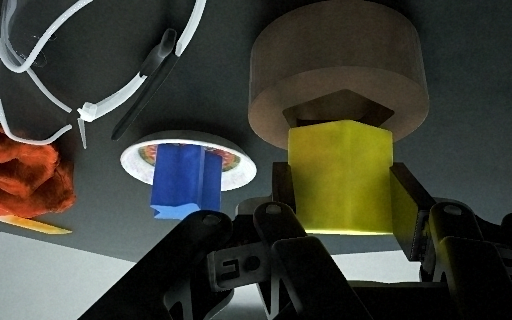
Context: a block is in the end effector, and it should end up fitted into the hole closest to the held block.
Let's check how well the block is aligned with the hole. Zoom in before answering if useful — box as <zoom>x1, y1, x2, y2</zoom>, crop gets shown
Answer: <zoom>210, 30, 450, 270</zoom>
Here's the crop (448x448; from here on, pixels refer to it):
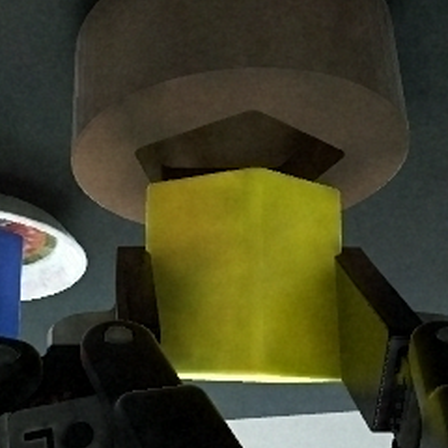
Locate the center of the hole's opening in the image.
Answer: (234, 168)
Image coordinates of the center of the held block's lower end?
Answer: (238, 194)
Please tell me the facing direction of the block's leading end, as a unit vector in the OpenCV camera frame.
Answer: [0.04, -0.98, 0.20]
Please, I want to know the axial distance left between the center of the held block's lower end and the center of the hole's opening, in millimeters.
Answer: 7.8
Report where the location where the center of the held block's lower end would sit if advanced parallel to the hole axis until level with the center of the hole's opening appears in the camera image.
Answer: (236, 163)
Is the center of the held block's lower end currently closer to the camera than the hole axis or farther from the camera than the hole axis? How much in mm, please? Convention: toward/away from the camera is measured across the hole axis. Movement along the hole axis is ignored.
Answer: 2.4 mm closer
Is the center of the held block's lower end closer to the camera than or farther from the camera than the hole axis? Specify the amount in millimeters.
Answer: 2.4 mm closer
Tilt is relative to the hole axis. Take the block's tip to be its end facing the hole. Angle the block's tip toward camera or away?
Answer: away
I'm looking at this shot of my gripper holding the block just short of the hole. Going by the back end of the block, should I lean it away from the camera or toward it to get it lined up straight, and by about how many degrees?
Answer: Toward the camera, 12°
